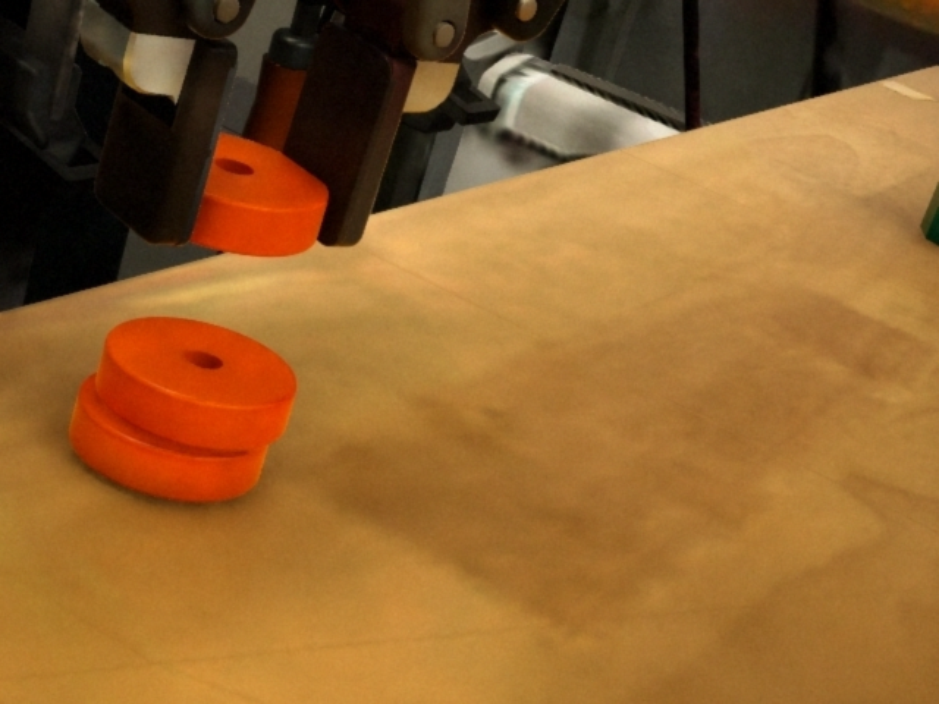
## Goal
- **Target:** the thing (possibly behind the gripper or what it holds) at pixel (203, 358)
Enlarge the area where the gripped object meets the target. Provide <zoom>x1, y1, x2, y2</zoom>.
<zoom>0, 70, 440, 510</zoom>
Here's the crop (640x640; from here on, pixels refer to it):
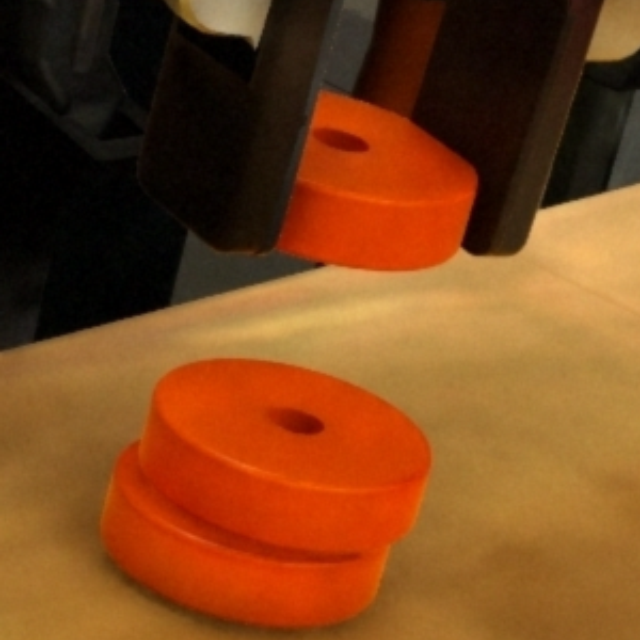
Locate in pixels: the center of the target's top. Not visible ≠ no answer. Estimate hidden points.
(296, 419)
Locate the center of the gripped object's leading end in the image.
(317, 212)
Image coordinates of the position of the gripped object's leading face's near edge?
(302, 263)
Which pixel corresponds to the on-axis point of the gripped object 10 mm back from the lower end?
(336, 139)
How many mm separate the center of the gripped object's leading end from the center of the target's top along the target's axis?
28 mm
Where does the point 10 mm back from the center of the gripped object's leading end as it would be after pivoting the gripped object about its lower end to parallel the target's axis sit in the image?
(336, 139)
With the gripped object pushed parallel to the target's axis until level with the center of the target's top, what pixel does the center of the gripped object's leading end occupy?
(264, 406)
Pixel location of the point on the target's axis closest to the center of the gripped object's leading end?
(349, 225)
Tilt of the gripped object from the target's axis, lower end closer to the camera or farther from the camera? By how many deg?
Farther, 1 degree
